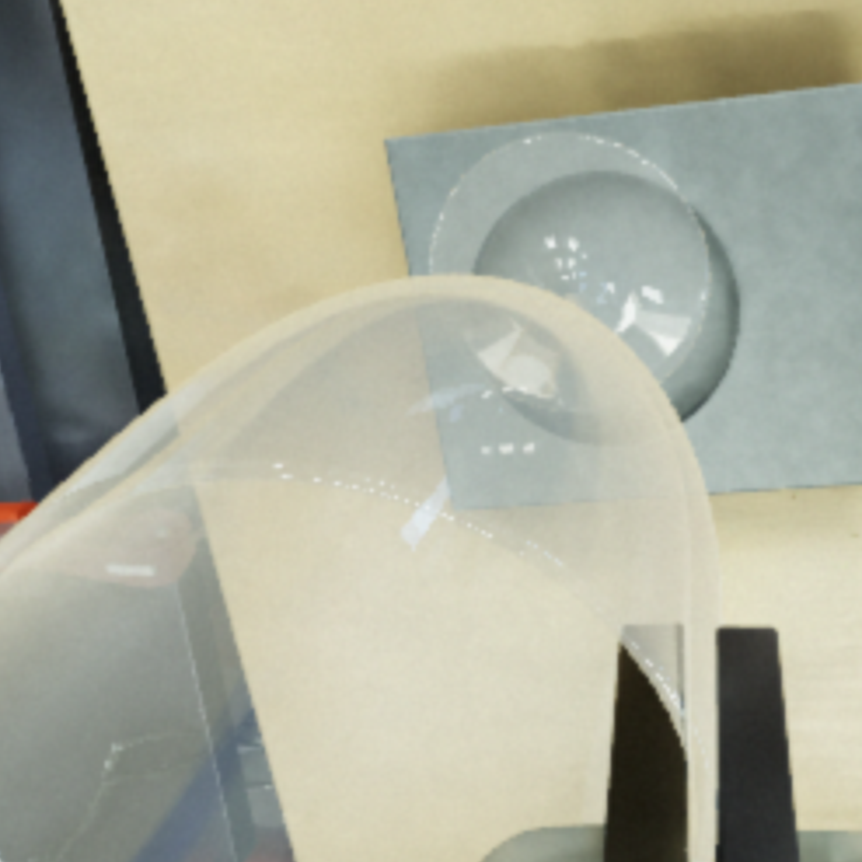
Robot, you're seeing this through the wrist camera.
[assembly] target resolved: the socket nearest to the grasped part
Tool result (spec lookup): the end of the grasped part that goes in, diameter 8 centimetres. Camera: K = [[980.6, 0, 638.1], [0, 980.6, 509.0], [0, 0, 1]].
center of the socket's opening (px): (602, 315)
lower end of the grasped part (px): (569, 280)
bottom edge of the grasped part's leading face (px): (574, 410)
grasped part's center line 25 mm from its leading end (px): (558, 304)
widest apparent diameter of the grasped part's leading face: 285 px
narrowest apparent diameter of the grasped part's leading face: 271 px
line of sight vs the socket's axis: 13 degrees
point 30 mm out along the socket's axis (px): (587, 335)
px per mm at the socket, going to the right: 3.3
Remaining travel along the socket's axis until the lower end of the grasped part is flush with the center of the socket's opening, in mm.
Hard to tell from nearly end-on: about 7 to 38 mm. A side view would settle it.
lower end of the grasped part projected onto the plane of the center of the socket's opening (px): (577, 273)
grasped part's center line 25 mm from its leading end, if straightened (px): (553, 294)
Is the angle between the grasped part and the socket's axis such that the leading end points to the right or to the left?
left
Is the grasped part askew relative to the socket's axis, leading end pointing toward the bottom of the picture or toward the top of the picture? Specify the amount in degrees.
up, 6 degrees
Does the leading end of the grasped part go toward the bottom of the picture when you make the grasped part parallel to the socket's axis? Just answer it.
yes
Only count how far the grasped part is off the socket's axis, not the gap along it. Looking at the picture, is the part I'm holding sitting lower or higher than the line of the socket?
higher
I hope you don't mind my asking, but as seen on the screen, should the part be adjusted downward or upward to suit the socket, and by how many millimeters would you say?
Downward, 12.4 mm
